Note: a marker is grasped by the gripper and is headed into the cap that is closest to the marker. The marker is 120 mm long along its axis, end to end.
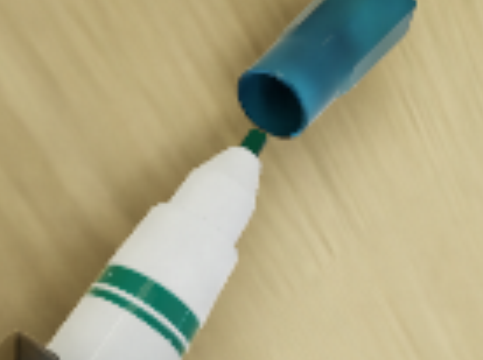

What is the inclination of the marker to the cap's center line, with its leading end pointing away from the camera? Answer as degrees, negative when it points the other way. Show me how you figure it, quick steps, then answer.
If it were straight, the marker would be seen about 54° from end-on
It's seen about 53° from end-on
Its rear end leans 54 - 53 = 1° towards the camera, so its leading end points away from the camera
Answer: +1
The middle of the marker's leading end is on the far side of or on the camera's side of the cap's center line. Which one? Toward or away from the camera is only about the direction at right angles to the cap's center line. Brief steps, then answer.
Leading end at [262, 131], cap at [270, 105]
Gap along the axis ≈ 3.6 mm
Pushed straight in, it lands at [275, 119]
Its miss has a component of 6.2 px away from the camera
Scale that way ≈ 3.72 px/mm
Offset = 6.2 / 3.72 = 1.7 mm
Answer: Far side
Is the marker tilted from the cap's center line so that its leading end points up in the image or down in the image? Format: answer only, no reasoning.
Up
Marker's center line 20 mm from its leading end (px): [205, 217]
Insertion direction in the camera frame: [0.68, -0.67, 0.30]
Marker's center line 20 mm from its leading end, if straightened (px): [189, 205]
